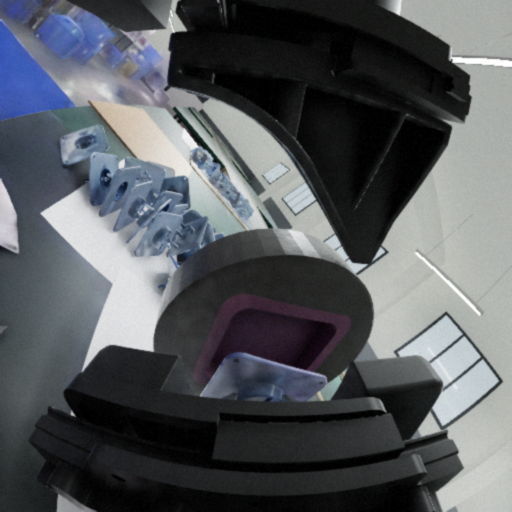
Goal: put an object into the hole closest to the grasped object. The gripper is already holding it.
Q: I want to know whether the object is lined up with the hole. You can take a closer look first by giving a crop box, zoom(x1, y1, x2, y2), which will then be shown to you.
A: zoom(130, 190, 430, 490)
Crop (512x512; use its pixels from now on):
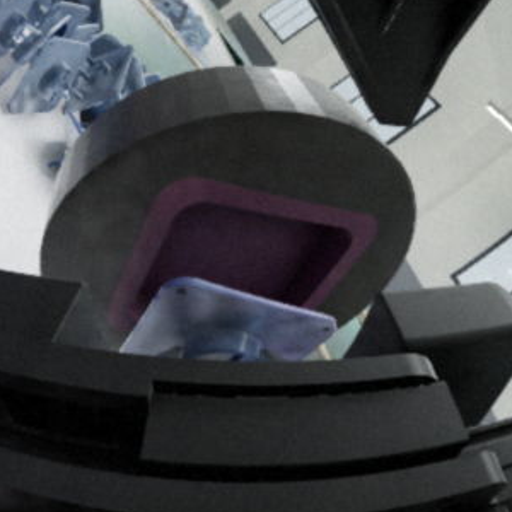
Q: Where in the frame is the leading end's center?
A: [222, 343]
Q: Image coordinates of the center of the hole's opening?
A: [239, 282]
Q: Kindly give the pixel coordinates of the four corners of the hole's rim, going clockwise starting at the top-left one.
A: [184, 196], [361, 231], [275, 336], [124, 321]
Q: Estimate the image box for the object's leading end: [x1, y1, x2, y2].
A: [115, 268, 345, 390]
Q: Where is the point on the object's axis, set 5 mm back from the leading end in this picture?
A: [222, 354]
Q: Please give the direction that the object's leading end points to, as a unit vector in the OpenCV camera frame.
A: [0.03, -0.48, 0.88]
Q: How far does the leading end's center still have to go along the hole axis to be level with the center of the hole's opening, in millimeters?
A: 13.8 mm
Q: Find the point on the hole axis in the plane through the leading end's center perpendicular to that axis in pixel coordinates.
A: [246, 312]
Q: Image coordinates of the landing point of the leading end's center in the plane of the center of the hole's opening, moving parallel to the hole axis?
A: [217, 314]
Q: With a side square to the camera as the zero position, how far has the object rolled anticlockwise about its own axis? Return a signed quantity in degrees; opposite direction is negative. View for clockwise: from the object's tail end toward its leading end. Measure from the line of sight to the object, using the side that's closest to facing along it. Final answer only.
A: -25
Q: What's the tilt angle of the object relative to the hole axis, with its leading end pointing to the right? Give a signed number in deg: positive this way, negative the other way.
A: 10
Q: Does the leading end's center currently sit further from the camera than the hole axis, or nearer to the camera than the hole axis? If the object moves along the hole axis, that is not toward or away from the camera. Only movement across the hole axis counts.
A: further
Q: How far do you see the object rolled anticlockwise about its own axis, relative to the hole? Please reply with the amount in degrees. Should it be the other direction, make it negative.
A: -2
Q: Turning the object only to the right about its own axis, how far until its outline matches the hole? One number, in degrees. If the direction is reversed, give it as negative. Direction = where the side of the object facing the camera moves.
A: -2
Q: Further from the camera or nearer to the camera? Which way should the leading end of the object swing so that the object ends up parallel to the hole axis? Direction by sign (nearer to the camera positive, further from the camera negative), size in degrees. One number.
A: 3
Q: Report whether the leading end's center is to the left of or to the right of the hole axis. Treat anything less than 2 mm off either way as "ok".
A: left
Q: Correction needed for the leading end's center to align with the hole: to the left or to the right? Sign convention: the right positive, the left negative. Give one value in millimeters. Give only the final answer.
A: 10.8
